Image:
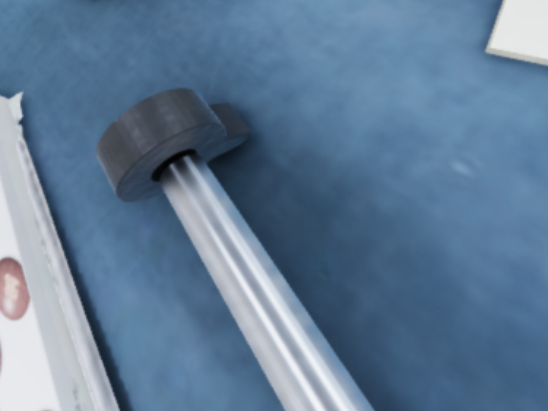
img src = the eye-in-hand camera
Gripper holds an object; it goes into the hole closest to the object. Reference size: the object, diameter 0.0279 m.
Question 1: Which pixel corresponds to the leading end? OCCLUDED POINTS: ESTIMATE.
[181, 170]
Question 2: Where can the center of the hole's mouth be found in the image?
[174, 165]
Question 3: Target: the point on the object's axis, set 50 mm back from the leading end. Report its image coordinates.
[230, 250]
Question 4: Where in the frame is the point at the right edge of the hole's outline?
[196, 151]
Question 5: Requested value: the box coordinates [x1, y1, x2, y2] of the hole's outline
[151, 149, 196, 181]
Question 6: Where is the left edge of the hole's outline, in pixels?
[151, 180]
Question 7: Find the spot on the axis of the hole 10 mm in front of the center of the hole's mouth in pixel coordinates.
[183, 180]
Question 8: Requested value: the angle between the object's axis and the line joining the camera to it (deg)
63.2°
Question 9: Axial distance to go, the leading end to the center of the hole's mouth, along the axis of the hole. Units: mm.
4 mm
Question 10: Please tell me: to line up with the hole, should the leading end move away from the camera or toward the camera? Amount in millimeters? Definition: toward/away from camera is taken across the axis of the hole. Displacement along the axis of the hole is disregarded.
Hard to tell from this view: somewhere between 9 mm toward and 1 mm away. I'd look again from closer, or from another side.
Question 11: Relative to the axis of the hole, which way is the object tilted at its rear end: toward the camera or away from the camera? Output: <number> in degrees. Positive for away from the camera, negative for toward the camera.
-8.4
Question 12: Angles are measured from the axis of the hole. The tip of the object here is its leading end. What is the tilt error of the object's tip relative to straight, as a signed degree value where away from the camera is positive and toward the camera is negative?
+8.4°
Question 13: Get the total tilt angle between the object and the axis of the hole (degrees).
8.4°
